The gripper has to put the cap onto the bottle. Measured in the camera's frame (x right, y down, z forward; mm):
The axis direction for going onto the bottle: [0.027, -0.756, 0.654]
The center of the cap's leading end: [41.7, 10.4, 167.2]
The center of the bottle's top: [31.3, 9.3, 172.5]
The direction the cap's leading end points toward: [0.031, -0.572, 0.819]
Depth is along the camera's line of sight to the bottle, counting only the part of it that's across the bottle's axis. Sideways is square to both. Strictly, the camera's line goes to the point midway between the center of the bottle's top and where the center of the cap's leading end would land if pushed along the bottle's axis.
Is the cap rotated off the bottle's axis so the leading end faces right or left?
Left
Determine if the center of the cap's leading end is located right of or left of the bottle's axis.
Right
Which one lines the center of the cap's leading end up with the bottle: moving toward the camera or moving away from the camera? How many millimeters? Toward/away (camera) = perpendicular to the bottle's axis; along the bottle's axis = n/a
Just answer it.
Away, 0.7 mm
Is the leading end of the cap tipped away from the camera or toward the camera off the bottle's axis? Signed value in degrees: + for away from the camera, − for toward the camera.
14
